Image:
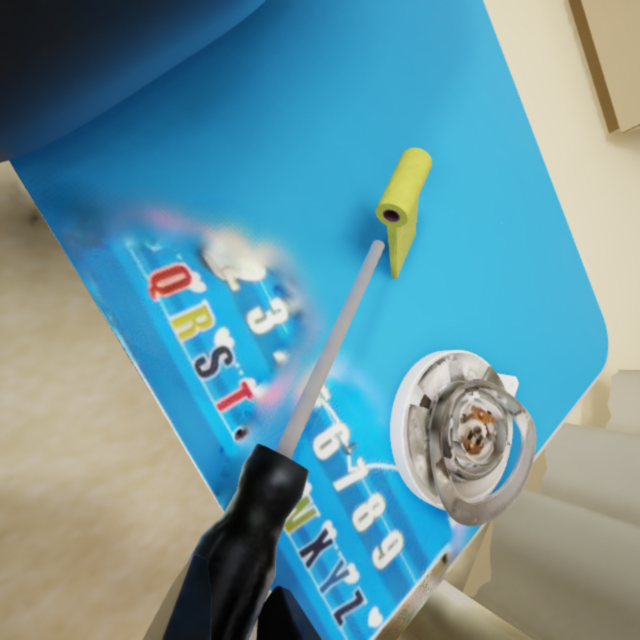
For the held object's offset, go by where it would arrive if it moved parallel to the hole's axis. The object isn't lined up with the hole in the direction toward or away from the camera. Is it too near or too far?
Too near
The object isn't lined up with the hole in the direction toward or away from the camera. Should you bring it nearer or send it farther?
Farther
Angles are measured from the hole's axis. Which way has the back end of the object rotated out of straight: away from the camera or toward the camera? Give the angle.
Toward the camera, 9°
